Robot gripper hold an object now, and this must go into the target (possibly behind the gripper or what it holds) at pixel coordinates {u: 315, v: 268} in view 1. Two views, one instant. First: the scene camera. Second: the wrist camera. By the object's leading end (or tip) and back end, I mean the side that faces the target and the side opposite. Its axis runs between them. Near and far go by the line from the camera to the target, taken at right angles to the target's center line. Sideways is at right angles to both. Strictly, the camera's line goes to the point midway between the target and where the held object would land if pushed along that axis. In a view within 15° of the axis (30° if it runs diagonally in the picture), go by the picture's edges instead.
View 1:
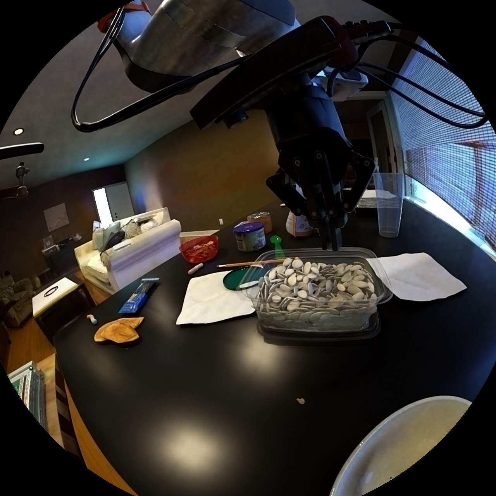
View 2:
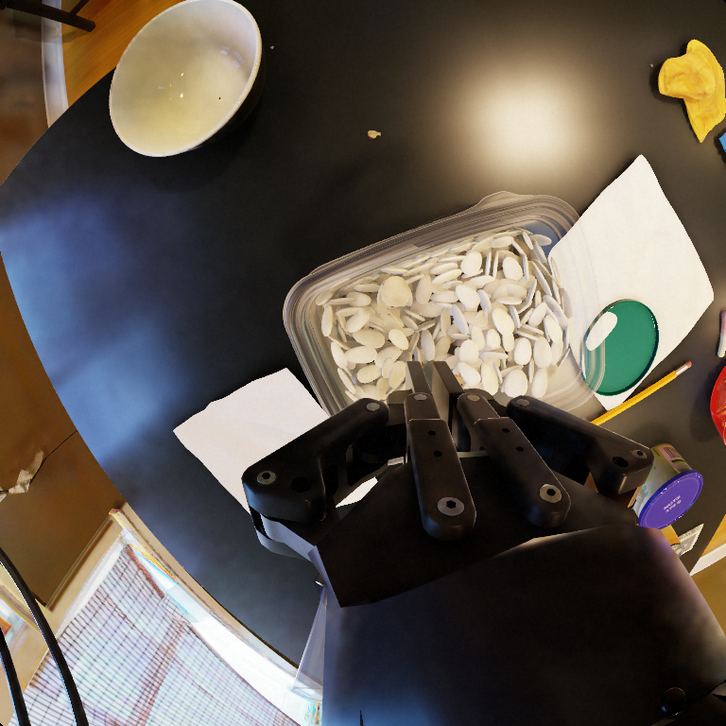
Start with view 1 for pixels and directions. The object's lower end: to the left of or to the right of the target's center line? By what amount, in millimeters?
right, 20.1 mm
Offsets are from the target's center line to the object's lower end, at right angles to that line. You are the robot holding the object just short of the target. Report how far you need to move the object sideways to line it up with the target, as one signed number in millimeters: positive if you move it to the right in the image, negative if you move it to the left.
-20.1 mm
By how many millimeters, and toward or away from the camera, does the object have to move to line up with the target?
5.2 mm away from the camera.
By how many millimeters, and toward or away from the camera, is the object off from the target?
5.2 mm toward the camera.
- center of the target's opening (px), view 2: (459, 349)
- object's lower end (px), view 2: (428, 378)
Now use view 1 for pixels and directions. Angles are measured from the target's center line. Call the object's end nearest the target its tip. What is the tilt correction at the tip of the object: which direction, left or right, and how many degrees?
Left, 11°
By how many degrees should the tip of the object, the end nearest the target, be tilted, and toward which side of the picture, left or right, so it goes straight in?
11° to the left
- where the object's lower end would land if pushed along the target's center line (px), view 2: (424, 353)
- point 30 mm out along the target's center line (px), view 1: (314, 247)
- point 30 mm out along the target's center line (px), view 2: (469, 373)
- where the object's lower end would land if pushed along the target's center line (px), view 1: (330, 270)
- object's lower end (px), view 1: (330, 246)
